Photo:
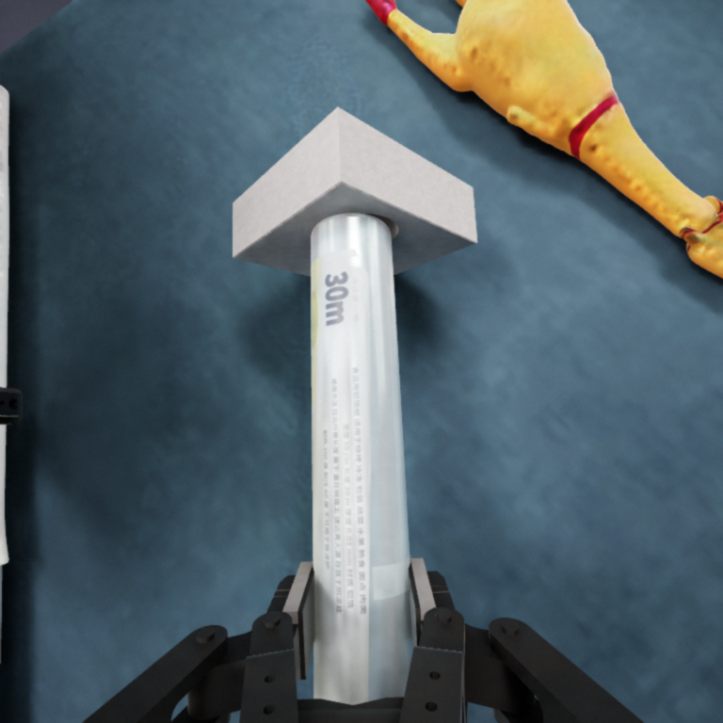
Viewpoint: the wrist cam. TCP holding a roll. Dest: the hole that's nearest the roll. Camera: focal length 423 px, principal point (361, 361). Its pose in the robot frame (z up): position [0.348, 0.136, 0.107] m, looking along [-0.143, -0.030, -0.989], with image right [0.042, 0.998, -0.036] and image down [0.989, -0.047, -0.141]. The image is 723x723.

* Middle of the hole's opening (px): (358, 232)
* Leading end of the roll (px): (350, 233)
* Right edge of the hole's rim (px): (398, 231)
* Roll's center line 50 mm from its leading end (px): (354, 334)
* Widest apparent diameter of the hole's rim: 80 px
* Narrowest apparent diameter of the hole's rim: 36 px
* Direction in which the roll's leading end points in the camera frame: [-0.04, -0.97, 0.23]
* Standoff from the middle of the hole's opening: 2 mm
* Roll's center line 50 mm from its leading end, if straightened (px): (355, 336)
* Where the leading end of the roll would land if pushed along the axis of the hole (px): (350, 229)
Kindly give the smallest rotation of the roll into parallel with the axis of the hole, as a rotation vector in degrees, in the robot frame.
[0, 5, 0]
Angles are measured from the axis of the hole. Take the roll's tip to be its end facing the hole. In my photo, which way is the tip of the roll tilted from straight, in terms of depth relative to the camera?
Away from the camera
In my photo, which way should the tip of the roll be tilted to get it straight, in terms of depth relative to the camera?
Toward the camera
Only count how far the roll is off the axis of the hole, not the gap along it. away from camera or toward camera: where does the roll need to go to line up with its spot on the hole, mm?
away from camera, 4 mm
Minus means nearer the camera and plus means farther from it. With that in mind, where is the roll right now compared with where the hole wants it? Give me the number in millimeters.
-4 mm
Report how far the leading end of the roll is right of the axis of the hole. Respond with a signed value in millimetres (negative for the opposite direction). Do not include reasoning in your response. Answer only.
-4
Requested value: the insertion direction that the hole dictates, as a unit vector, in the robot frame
[-1.00, 0.00, 0.00]
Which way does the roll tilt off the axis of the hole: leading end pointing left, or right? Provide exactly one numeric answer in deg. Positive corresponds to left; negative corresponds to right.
0
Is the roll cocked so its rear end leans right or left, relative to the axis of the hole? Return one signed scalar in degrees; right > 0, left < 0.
0
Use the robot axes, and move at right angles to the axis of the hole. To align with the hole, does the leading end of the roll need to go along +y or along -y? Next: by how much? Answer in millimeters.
+y, 3 mm
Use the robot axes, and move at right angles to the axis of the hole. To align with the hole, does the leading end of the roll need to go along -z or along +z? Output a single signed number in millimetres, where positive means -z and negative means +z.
4
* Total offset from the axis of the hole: 5 mm
